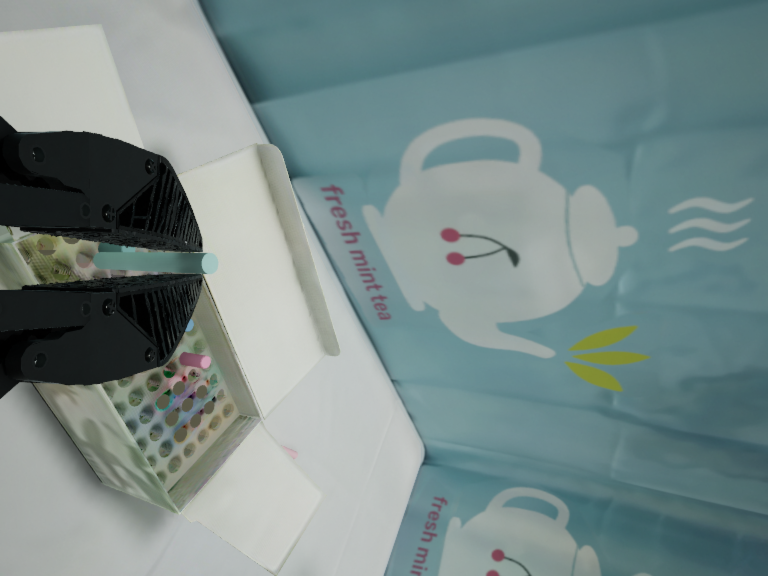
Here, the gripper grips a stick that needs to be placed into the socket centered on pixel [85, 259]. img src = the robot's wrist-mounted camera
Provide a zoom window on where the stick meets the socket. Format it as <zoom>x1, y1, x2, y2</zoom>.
<zoom>20, 190, 150, 320</zoom>
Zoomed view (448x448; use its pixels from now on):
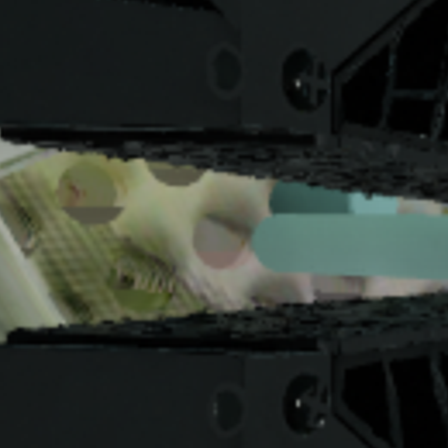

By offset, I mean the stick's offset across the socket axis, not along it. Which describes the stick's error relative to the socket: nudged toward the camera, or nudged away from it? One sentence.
It's nudged toward the camera.

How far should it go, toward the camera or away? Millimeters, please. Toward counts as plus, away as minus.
-7 mm

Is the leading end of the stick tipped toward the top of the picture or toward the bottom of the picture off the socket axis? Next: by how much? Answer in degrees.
0 degrees

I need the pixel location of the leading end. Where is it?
(279,243)

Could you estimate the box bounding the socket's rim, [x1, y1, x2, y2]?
[192, 210, 254, 270]

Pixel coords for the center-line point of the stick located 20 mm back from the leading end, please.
(374,245)

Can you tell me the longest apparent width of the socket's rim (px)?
63 px

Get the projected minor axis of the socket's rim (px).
59 px

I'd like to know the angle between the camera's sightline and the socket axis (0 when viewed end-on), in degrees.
29 degrees

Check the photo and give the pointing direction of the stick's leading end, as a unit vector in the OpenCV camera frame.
[-0.89, -0.04, 0.45]

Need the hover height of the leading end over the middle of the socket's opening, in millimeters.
26 mm

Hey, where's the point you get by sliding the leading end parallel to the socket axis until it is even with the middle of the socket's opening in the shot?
(171,239)

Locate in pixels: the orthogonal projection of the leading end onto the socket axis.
(331,243)

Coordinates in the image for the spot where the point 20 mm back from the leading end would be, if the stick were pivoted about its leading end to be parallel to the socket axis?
(371,245)
